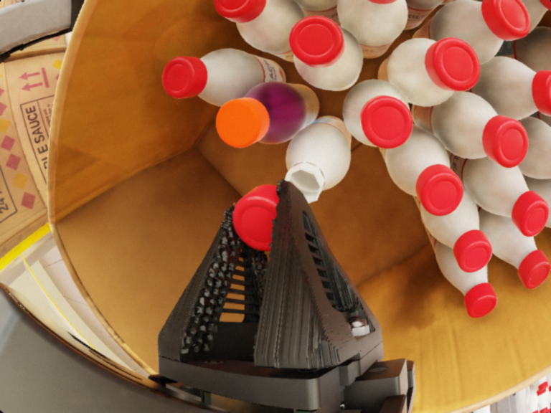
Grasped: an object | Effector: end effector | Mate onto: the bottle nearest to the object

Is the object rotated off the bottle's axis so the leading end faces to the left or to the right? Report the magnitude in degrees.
right, 2°
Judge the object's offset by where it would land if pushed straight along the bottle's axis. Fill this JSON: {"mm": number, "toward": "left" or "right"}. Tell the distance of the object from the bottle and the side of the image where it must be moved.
{"mm": 9.3, "toward": "right"}
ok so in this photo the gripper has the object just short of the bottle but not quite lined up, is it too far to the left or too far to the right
too far to the left
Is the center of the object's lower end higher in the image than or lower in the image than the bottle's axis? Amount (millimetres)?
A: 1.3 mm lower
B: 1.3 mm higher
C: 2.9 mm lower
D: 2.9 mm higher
C
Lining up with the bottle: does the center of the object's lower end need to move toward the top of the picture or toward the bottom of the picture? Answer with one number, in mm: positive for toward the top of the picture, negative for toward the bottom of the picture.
2.9
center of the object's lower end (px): x=270, y=212
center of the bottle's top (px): x=302, y=186
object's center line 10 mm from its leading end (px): x=262, y=221
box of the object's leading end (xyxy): [244, 184, 299, 238]
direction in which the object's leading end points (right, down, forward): [0.34, -0.37, 0.86]
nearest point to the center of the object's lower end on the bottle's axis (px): x=288, y=210
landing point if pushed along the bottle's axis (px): x=286, y=189
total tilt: 5°
